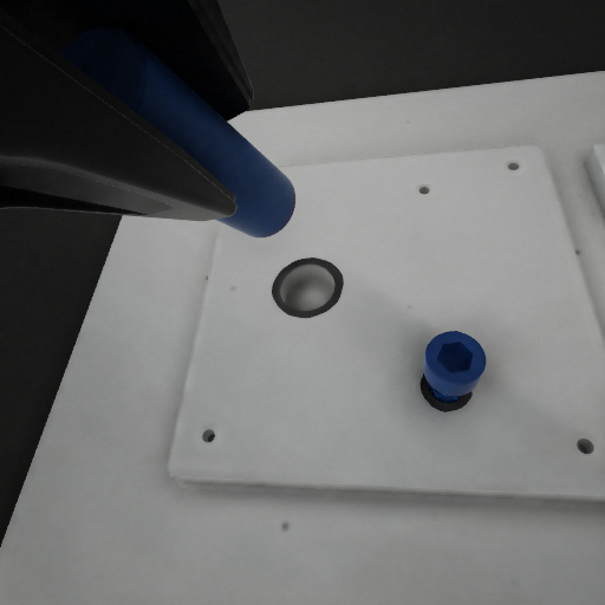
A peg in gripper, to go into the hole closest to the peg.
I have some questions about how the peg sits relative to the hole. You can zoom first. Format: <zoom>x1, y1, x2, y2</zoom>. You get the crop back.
<zoom>90, 30, 460, 400</zoom>
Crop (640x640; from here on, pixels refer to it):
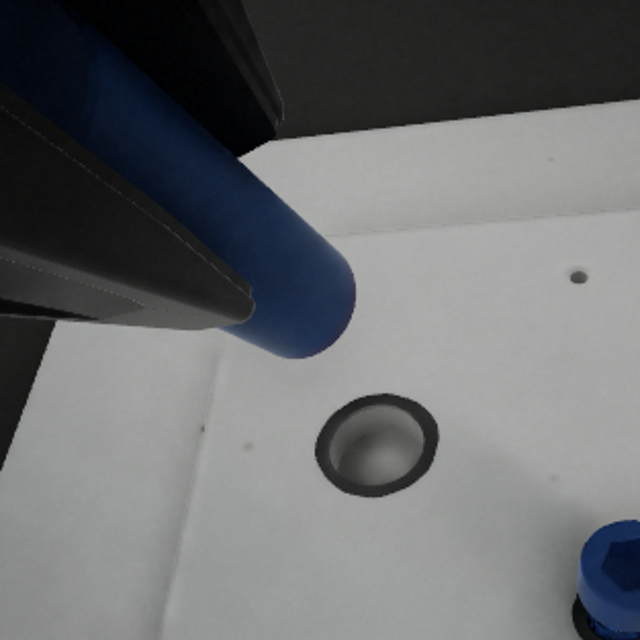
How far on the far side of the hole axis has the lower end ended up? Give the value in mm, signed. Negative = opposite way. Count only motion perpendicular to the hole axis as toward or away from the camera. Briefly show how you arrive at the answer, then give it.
Lower end at [301, 300], hole at [375, 443]
Gap along the axis ≈ 39.3 mm
Pushed straight in, it lands at [355, 456]
Its miss has a component of 6.3 px to the near side
Scale that way ≈ 4.66 px/mm
Offset = 6.3 / 4.66 = 1.4 mm
So: -1.4
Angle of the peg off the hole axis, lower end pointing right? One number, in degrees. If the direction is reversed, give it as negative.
17
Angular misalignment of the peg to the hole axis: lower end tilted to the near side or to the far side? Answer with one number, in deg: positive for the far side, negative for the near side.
22
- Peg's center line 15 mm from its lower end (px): [245, 263]
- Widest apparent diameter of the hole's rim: 97 px
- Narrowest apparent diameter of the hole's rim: 79 px
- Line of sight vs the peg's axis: 30 degrees
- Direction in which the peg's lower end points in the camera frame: [0.34, 0.07, 0.94]
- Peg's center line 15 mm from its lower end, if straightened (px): [269, 209]
